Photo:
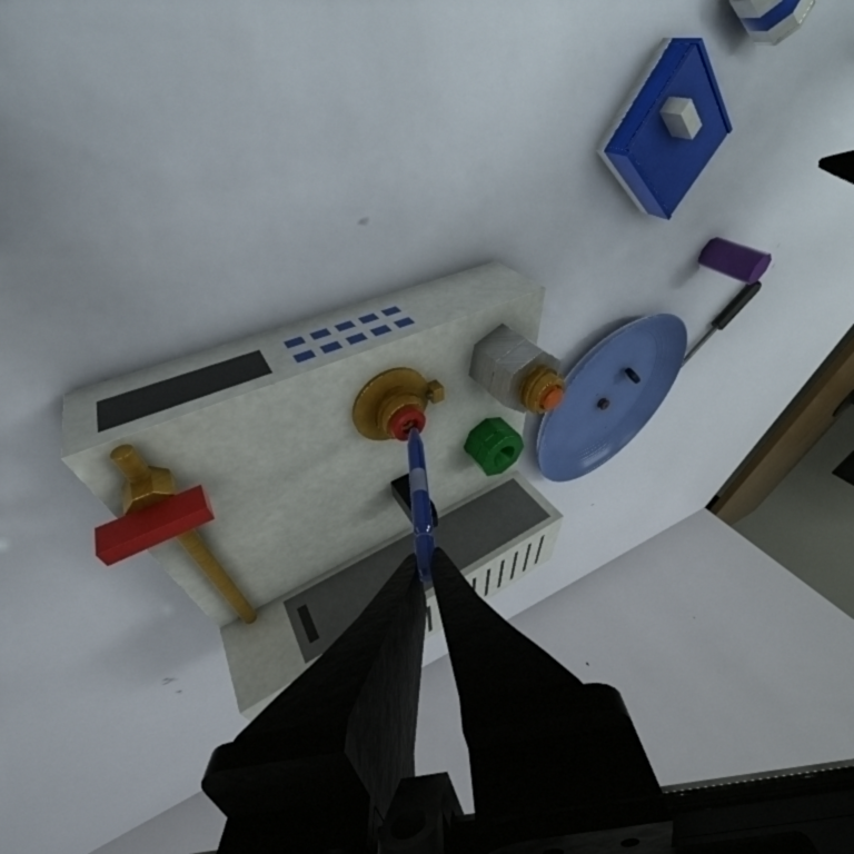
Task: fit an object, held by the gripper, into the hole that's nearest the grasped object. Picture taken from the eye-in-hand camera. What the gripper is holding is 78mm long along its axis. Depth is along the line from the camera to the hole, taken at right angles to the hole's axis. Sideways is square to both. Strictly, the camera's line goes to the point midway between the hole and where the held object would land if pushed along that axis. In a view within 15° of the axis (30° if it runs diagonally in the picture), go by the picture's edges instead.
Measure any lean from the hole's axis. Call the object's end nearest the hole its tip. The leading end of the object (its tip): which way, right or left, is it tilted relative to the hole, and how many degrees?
Right, 23.2°
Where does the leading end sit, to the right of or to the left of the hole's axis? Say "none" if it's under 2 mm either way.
none
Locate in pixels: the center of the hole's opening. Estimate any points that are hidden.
(411, 428)
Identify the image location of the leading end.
(413, 429)
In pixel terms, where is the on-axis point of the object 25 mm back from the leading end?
(417, 467)
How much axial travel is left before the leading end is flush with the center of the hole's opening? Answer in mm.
2 mm
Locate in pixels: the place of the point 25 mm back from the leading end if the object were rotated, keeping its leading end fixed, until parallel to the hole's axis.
(441, 461)
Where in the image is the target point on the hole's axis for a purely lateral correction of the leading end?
(413, 430)
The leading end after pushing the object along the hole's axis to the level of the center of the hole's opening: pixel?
(411, 427)
